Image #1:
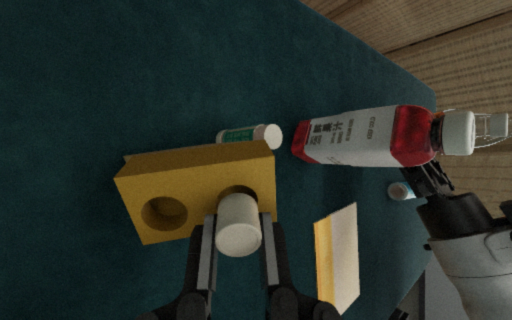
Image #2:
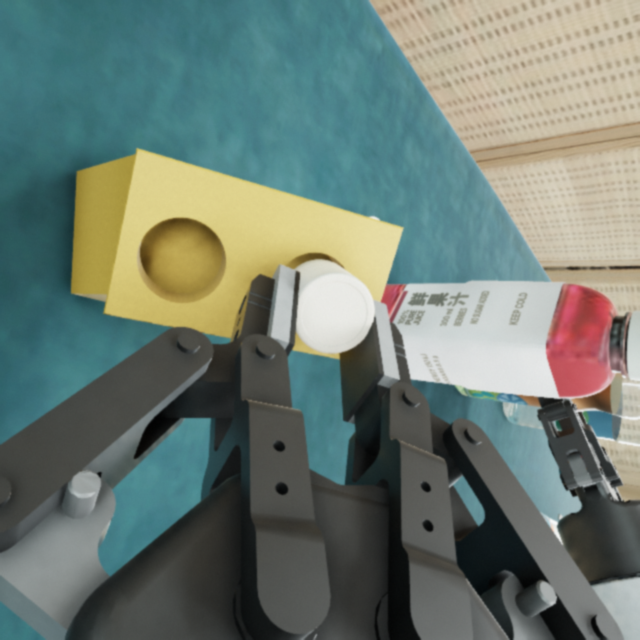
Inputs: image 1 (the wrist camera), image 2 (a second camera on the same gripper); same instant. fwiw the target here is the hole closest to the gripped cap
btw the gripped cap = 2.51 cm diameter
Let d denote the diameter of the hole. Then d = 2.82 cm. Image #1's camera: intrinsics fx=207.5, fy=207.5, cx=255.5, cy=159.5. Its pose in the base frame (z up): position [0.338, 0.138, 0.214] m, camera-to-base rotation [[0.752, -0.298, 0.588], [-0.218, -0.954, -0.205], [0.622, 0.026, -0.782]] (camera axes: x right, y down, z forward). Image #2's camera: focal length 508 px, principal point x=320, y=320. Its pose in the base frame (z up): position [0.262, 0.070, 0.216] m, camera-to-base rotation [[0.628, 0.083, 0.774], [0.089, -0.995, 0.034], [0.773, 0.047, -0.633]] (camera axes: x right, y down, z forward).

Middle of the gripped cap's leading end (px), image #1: x=237, y=208
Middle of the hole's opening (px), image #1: x=237, y=202
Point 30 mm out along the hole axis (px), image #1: x=241, y=237
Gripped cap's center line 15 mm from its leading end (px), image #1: x=238, y=226
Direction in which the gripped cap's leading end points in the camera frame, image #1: [-0.10, -0.46, 0.88]
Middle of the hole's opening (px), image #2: x=313, y=292
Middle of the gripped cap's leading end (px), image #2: x=318, y=295
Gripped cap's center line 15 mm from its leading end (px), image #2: x=327, y=305
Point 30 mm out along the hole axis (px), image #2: x=338, y=312
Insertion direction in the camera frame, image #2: [-0.27, -0.26, 0.93]
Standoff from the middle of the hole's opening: 6 mm
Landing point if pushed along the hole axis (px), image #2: x=313, y=291
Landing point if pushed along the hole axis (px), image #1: x=236, y=202
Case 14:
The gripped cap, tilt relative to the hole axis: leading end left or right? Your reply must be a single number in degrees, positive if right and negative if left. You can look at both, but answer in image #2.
4
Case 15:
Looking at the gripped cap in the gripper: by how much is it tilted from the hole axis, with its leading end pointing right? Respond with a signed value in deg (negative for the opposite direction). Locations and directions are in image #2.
4
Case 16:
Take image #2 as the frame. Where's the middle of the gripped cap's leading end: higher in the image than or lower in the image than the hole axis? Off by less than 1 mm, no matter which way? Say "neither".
neither
